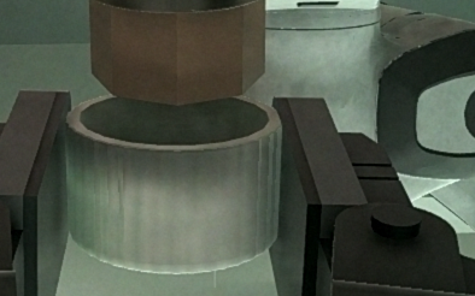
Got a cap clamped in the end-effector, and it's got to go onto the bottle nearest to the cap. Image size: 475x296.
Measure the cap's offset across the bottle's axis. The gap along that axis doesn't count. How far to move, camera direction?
6.7 mm away from the camera.
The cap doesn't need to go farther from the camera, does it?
Yes, it does.
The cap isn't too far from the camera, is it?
No, it isn't.
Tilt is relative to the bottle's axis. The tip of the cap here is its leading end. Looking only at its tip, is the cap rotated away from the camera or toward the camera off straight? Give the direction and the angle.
Away from the camera, 6°
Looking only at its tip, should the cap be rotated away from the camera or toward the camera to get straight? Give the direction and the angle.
Toward the camera, 6°
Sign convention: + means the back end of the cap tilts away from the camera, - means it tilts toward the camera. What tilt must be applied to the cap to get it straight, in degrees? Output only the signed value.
+6
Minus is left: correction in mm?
0.6 mm
